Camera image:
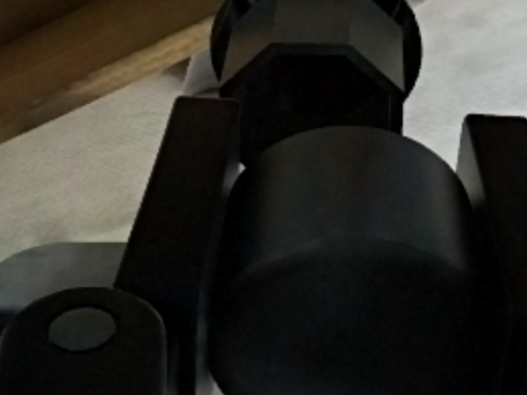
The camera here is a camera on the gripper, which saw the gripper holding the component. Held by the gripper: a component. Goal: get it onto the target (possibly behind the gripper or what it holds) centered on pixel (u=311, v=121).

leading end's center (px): (348, 230)
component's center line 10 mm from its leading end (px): (348, 295)
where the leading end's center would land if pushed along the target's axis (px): (351, 157)
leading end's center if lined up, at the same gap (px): (305, 193)
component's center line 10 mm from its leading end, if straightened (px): (346, 298)

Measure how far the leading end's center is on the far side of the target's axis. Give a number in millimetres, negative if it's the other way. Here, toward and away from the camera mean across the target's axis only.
5

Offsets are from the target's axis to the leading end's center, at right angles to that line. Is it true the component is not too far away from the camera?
No

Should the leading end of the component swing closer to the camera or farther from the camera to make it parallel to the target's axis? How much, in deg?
2 degrees closer

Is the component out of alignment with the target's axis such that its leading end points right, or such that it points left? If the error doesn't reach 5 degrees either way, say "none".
none
